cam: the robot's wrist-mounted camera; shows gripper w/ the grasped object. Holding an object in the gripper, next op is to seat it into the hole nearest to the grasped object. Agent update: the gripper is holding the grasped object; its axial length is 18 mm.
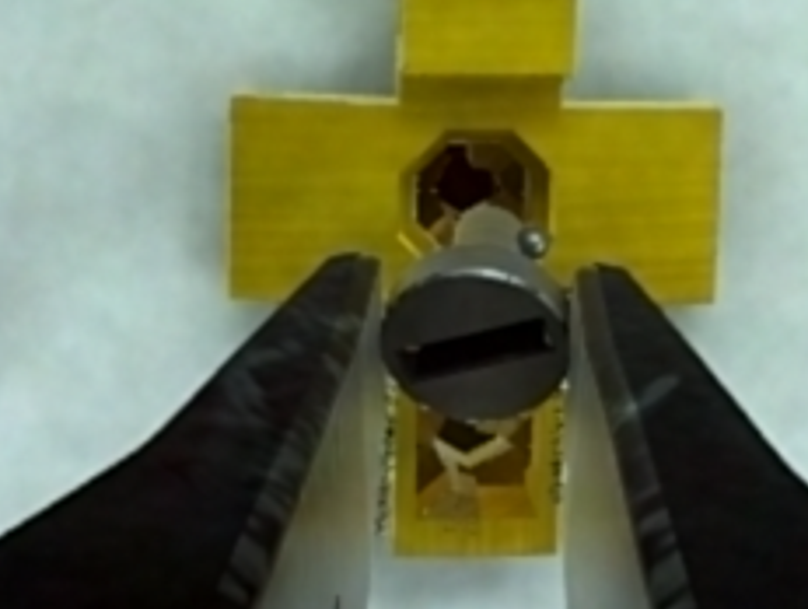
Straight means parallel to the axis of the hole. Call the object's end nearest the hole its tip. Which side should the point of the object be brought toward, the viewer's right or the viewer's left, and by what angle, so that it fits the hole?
The viewer's left, 9°
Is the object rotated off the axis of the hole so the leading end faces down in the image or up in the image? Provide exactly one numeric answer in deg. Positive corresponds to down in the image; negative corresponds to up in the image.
-21
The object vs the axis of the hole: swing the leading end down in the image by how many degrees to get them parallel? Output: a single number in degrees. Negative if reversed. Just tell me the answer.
21
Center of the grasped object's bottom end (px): (491, 227)
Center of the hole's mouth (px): (477, 207)
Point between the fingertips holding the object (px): (477, 318)
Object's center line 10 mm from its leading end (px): (483, 290)
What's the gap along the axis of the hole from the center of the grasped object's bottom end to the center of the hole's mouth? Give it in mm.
Unclear from nearly end-on: roughly 4 to 18 mm. A look from the side would settle it.
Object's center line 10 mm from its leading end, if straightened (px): (504, 249)
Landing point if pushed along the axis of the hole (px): (478, 205)
